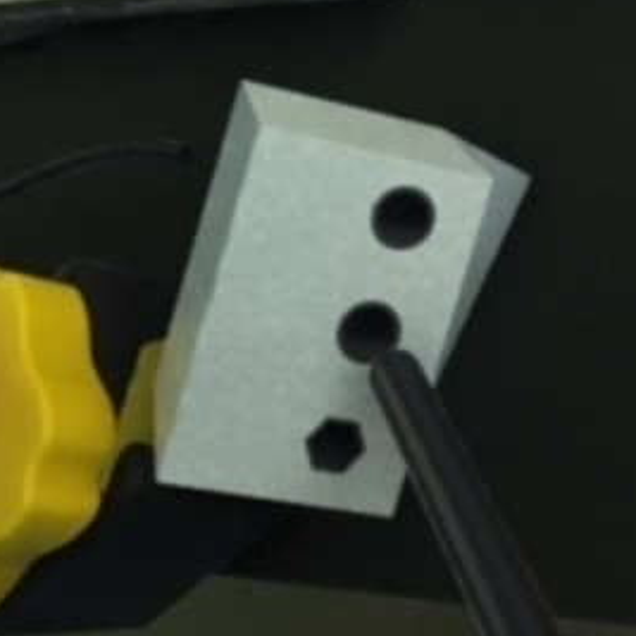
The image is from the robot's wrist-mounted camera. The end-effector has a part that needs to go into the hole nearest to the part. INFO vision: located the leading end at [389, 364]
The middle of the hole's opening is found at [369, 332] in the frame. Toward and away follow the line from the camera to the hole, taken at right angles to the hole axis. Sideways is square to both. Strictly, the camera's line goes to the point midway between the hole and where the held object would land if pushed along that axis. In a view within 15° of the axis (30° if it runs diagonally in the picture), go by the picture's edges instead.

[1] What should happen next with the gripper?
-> Swing the part's back end 16 degrees toward the viewer, pivoting on its leading end. Shift the part 1.0 mm to the left and 2.1 mm toward the viewer. Then push it straight in.
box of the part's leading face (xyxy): [366, 343, 413, 384]
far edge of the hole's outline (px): [379, 355]
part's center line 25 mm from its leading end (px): [439, 465]
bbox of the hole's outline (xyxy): [342, 306, 396, 359]
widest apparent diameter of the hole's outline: 56 px
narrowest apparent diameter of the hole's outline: 51 px
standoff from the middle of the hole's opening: 10.6 mm
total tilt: 16 degrees
